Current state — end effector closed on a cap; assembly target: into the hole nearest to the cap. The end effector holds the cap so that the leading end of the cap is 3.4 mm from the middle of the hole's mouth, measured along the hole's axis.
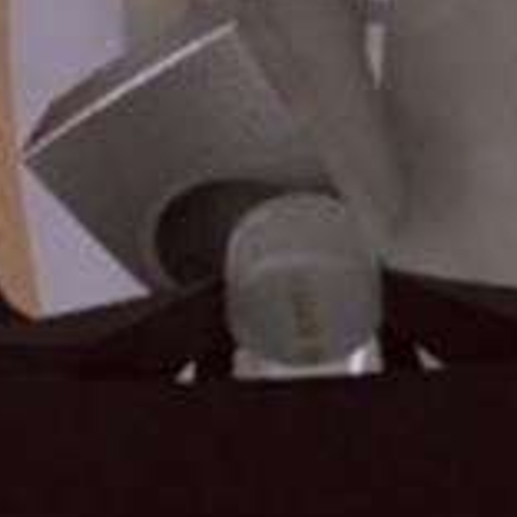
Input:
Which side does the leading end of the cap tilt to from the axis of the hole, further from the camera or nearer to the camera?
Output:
Further
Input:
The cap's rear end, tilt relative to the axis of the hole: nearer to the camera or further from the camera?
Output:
Nearer
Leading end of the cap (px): x=301, y=255
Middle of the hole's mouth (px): x=237, y=247
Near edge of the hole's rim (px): x=233, y=177
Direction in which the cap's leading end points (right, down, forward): [-0.12, -0.62, 0.78]
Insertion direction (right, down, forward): [-0.14, -0.67, 0.73]
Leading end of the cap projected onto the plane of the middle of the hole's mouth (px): x=301, y=244
